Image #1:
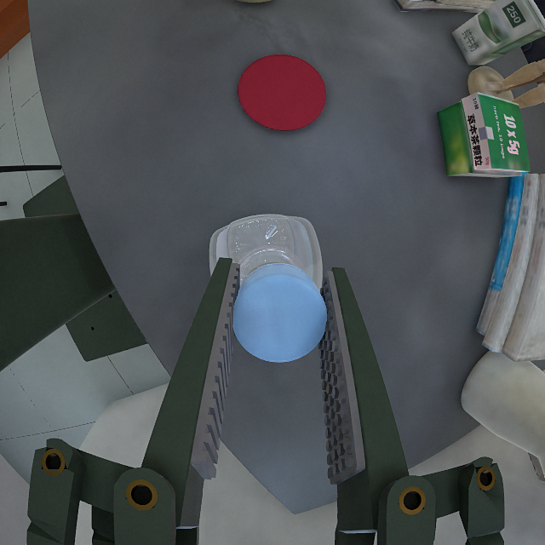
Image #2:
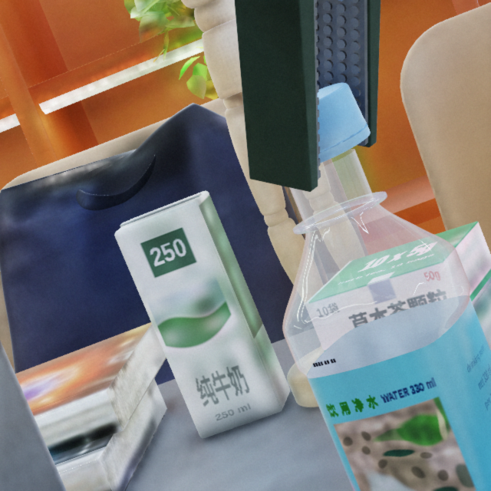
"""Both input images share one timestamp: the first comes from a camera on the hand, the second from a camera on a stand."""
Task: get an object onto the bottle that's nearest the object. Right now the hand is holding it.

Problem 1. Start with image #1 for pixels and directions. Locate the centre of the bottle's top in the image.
(270, 282)
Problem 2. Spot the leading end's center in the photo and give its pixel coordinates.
(278, 303)
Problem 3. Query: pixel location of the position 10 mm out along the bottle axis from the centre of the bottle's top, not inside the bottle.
(271, 288)
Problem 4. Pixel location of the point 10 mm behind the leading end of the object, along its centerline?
(279, 312)
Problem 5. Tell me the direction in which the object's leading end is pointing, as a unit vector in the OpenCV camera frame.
[-0.01, -0.20, 0.98]
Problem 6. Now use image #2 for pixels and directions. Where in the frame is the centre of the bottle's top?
(338, 210)
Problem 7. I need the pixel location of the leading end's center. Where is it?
(327, 152)
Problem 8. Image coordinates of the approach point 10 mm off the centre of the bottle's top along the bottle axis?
(327, 182)
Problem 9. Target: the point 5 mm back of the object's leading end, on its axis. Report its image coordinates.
(321, 138)
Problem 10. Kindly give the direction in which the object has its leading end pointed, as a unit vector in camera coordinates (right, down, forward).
[0.42, 0.89, 0.18]
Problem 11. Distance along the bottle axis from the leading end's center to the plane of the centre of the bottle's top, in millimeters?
20 mm
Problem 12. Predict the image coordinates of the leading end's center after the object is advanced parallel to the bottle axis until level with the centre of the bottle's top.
(349, 206)
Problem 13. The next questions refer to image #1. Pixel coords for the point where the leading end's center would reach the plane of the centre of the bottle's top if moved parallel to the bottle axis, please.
(274, 289)
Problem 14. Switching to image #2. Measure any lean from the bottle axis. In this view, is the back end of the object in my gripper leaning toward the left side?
Yes
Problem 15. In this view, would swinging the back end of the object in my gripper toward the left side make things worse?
Yes
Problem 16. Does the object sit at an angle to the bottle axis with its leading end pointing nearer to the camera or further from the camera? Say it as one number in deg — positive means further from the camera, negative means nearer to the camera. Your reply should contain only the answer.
+3
